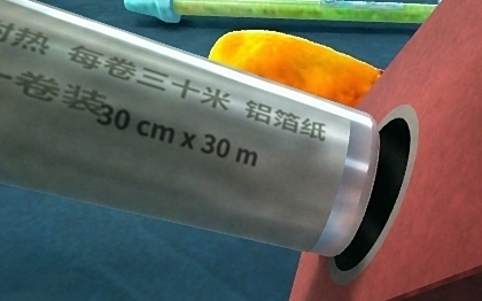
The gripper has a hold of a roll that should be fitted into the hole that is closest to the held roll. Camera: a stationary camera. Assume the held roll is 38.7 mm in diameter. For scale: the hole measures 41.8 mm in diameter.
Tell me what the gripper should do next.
Tilt the roll's back end 6.2 degrees toward the top of the picture, pivoting on its leading end. Move the roll 3.9 mm toward the viewer. Then push it straight in.
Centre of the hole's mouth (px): (368, 193)
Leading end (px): (354, 187)
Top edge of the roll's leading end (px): (373, 117)
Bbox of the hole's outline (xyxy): [333, 117, 410, 271]
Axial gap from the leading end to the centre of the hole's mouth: 3.0 mm
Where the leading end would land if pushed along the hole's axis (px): (364, 191)
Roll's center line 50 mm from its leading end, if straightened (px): (156, 107)
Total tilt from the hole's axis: 6.3 degrees
